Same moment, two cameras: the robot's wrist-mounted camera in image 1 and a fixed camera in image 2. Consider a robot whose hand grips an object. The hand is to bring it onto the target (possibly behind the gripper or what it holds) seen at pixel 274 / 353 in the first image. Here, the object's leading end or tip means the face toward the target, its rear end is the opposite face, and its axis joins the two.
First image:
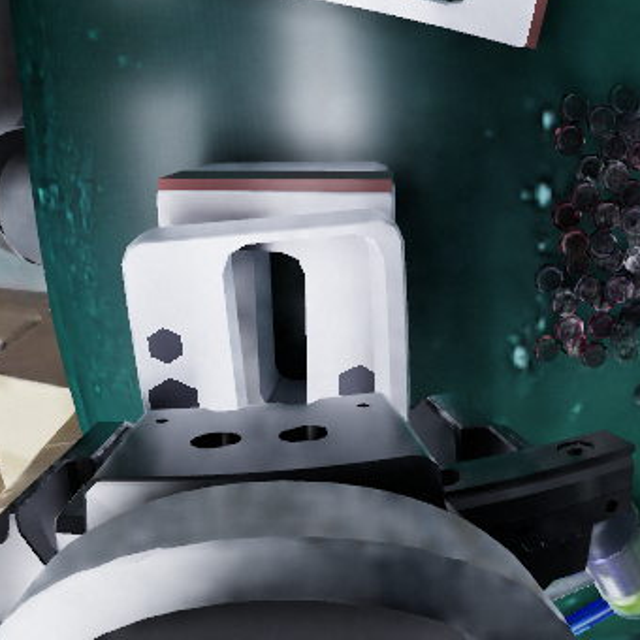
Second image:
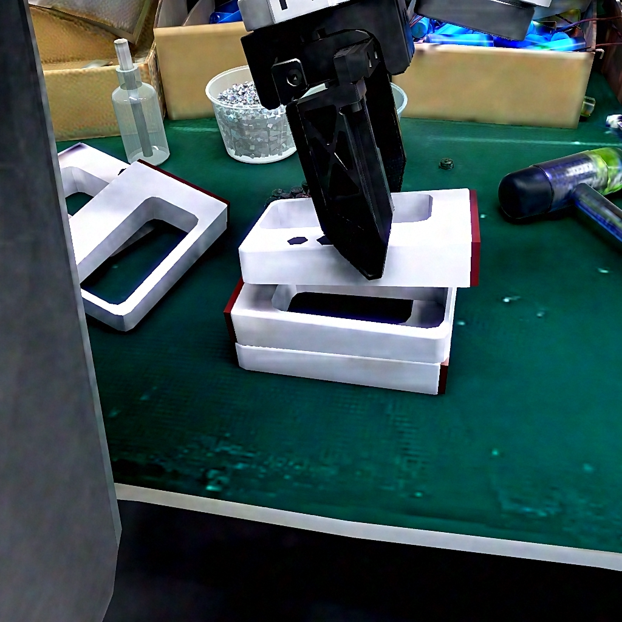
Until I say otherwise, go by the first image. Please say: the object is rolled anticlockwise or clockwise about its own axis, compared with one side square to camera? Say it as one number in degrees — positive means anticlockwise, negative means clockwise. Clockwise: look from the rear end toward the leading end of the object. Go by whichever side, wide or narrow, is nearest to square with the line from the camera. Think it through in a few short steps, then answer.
Across its leading end, its midline runs from (160, 404) to (396, 385)
Square to the camera, that would run from (159, 398) to (396, 391)
So it's rolled about 3° anticlockwise
Answer: 3

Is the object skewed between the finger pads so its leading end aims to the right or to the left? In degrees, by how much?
Hard to tell from this view: somewhere between 30 degrees left and 18 degrees right. A closer look or another angle would help.

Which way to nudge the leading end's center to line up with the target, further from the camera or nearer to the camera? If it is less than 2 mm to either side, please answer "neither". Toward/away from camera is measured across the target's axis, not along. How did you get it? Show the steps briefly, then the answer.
The first image: leading end at (277, 397), target at (274, 353)
The second image: leading end at (363, 254), target at (347, 277)
Let g be the gap along the axis, d the offset away from the first image's camera, and s the offset to the right in the first image
s ≈ 6.0 mm
In the first image it looks 10.8 mm out along the axis: 0.51 g + 0.86 d - 0.03 s = 10.8
In the second image it looks 10.9 mm out along the axis: 0.77 g - 0.36 d + 0.52 s = 10.9
Solving: g = 12.6 mm, d = 5.3 mm
Answer: nearer

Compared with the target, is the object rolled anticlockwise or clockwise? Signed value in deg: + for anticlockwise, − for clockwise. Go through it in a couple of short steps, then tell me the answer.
Across its leading end, its midline runs from (160, 404) to (396, 385)
Matched to the target, that would run from (159, 398) to (396, 391)
So it's rolled about 4° anticlockwise
Answer: 4

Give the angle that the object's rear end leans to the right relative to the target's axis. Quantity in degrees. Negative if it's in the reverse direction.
11

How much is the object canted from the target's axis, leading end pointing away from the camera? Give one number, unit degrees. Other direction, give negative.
9

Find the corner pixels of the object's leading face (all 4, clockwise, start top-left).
(132, 229), (389, 205), (396, 522), (186, 538)

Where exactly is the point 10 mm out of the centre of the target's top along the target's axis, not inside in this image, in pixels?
(266, 370)

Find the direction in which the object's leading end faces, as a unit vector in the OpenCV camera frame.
[0.01, -0.12, 0.99]

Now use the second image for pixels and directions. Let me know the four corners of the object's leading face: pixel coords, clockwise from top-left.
(274, 227), (474, 227), (478, 287), (238, 283)

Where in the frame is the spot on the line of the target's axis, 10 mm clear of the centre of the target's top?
(347, 261)

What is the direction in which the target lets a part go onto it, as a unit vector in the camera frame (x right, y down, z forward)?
[0.06, 0.74, 0.67]

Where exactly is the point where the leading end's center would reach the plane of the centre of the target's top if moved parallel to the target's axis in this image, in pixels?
(363, 274)

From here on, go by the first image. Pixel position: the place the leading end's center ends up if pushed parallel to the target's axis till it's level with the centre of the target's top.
(287, 376)
